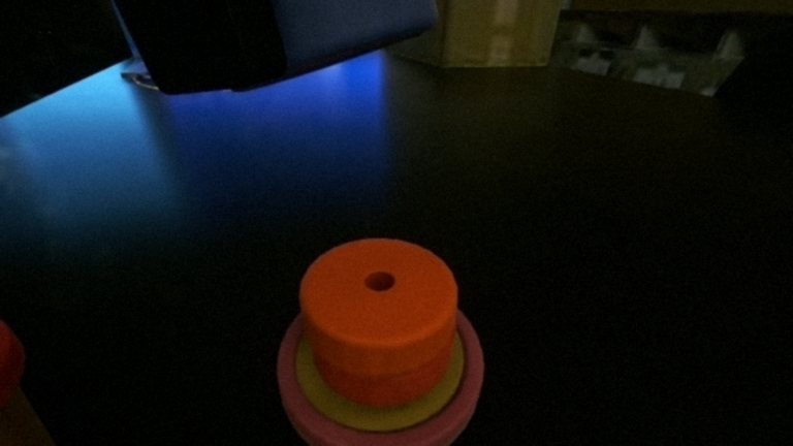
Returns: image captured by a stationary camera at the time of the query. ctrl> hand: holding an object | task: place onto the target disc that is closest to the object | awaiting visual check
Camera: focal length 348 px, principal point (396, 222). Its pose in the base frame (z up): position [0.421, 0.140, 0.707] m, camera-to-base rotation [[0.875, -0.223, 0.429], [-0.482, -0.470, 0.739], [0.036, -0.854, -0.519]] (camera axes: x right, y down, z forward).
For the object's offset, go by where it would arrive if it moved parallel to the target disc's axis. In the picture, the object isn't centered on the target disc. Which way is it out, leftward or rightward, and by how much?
Leftward, 7.9 mm

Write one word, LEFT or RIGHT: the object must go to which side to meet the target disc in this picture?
RIGHT

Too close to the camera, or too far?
Too far.

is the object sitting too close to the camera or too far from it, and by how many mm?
too far from the camera, 4.3 mm

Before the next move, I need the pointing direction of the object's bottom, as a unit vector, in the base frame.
[0.24, -0.24, -0.94]

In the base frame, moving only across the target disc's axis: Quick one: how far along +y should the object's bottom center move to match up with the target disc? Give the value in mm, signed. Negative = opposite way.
-7.1

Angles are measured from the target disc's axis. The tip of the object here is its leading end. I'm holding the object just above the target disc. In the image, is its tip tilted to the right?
Yes

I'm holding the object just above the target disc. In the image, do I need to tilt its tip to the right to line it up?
No

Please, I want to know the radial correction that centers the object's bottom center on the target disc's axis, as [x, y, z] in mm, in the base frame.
[5.5, -7.1, 0.0]

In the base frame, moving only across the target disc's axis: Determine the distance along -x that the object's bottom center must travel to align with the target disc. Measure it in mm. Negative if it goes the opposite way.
-5.5

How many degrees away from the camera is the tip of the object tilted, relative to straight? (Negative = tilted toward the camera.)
-8°

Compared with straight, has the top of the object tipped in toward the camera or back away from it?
It has tipped 8 degrees back away from the camera.

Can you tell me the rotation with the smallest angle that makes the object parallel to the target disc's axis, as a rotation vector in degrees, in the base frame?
[14, 14, 0]

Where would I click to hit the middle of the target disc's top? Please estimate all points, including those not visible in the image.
(380, 279)

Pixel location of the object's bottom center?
(336, 60)

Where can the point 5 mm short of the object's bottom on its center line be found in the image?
(326, 29)

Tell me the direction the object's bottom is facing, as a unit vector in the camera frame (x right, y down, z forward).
[0.29, 0.86, 0.41]

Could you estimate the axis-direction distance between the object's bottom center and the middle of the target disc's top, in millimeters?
46.4 mm

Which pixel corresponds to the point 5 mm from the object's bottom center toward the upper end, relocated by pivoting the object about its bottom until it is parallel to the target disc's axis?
(335, 27)

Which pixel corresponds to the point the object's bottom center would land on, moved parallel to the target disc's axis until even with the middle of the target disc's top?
(346, 269)
